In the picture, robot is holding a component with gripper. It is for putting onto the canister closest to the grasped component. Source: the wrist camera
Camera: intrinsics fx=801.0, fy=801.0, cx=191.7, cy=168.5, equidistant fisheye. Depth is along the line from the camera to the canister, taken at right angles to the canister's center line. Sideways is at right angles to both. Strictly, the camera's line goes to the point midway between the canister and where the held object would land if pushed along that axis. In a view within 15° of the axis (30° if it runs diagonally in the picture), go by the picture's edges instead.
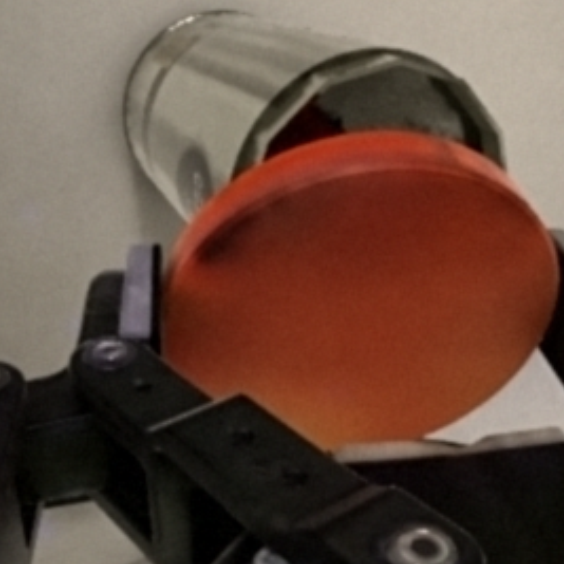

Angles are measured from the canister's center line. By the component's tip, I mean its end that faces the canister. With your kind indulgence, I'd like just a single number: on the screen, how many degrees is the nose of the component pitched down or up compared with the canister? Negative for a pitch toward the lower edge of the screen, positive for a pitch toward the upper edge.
+23°
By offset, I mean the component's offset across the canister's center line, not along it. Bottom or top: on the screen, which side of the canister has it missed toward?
bottom
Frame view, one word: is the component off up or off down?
down
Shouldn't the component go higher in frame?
Yes
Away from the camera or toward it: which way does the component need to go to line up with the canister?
away
